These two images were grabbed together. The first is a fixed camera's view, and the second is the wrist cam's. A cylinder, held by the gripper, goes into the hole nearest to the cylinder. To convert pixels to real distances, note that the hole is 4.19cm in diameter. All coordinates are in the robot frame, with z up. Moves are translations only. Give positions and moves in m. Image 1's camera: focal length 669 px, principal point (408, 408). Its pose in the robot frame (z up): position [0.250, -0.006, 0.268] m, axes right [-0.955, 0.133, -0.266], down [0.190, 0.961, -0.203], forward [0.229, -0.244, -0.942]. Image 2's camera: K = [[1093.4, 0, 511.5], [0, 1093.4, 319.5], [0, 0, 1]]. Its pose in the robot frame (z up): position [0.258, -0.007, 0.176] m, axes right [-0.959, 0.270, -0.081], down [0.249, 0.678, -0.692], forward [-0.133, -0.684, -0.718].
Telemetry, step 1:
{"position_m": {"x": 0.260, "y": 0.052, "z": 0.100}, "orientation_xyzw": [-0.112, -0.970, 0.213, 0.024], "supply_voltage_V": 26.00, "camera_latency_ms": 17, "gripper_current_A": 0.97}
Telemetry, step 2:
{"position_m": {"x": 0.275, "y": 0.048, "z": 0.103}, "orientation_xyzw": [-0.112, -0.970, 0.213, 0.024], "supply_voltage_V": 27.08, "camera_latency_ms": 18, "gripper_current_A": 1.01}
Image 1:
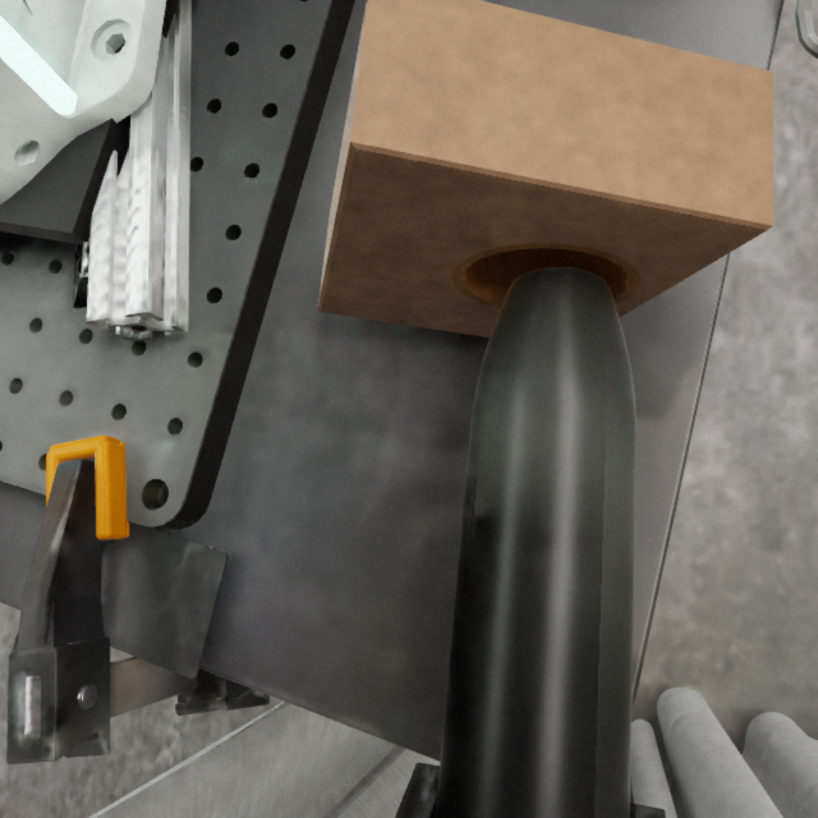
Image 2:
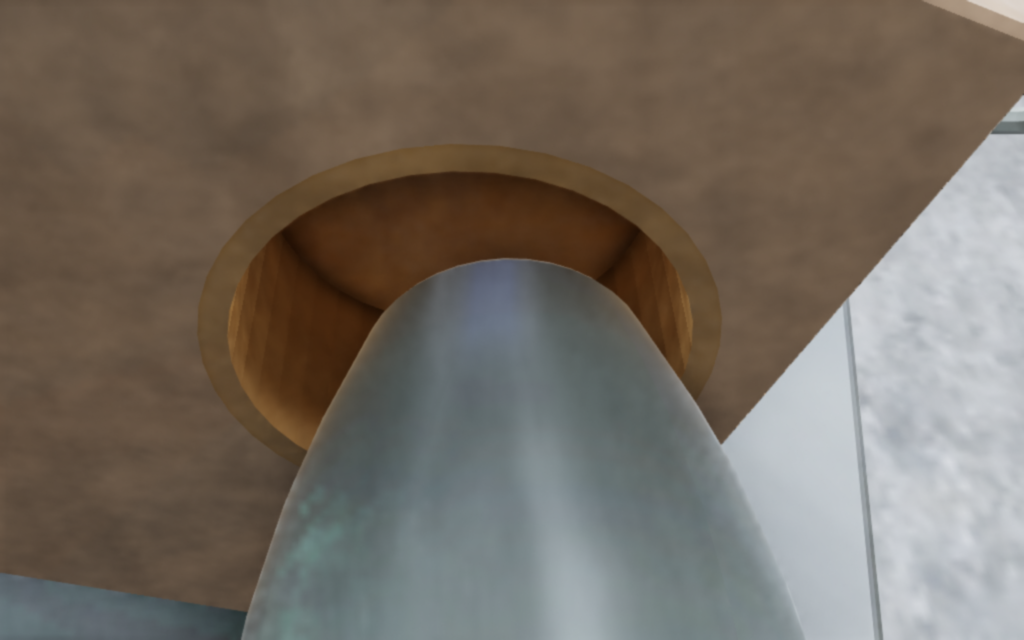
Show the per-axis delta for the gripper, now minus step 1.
{"x": 0.015, "y": -0.004, "z": 0.003}
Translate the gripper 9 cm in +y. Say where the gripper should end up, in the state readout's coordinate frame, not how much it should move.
{"x": 0.275, "y": 0.138, "z": 0.103}
